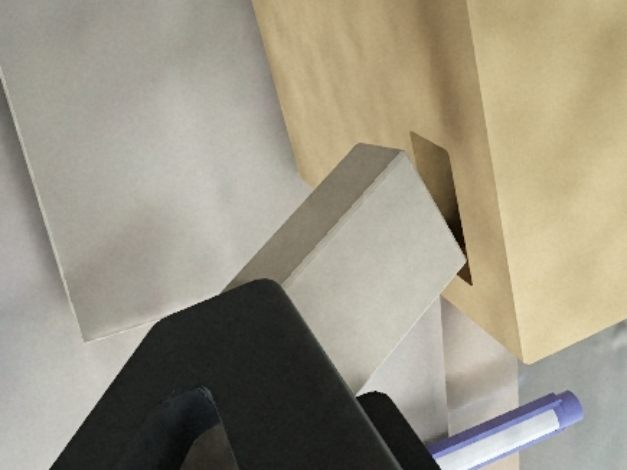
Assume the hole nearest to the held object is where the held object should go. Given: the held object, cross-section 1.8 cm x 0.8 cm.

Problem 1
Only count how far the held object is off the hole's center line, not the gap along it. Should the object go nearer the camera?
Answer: No

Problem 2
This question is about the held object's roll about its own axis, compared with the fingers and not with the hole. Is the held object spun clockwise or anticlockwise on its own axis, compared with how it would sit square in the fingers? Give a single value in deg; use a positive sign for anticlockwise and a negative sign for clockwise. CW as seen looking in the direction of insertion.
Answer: +0.9

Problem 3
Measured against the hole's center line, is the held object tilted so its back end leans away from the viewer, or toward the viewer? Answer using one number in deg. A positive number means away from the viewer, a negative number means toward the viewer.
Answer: -7.1

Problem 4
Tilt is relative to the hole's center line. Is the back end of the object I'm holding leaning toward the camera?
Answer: Yes.

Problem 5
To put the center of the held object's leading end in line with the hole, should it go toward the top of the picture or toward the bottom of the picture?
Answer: down

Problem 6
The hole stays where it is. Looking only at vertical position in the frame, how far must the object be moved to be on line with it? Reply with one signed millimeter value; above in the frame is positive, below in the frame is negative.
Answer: -2.1 mm

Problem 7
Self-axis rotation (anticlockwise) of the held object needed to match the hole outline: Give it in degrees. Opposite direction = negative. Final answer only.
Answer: +0.2

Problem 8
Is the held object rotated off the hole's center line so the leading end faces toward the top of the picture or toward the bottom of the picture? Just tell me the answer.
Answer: up

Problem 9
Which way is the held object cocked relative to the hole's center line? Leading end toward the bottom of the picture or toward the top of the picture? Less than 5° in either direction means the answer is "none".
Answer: up

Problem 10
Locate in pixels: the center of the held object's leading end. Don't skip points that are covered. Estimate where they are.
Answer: (414, 201)

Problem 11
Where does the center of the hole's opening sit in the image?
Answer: (441, 208)

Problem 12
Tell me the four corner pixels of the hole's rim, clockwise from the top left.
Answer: (408, 129), (448, 151), (473, 287), (435, 258)

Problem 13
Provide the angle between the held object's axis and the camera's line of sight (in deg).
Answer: 64.6

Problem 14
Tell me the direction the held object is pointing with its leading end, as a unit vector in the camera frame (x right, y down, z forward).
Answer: [0.65, -0.71, 0.27]

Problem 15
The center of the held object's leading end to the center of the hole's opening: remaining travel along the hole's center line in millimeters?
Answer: 7.7 mm

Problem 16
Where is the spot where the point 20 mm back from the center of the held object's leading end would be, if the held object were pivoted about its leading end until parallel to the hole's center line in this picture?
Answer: (258, 268)

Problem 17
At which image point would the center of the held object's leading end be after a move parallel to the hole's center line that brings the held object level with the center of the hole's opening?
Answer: (471, 177)

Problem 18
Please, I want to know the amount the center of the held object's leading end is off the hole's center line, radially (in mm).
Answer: 12.8
